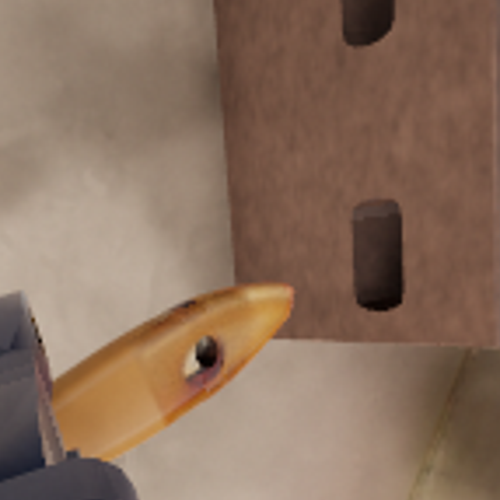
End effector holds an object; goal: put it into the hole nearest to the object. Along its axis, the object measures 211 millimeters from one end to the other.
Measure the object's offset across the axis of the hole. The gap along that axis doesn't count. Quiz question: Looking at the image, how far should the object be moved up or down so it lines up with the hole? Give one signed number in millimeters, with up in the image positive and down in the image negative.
+4 mm
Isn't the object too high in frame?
No
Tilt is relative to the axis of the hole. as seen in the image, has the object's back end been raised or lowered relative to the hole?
it's been lowered.
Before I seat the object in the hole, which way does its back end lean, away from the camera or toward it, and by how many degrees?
Toward the camera, by 7 degrees.
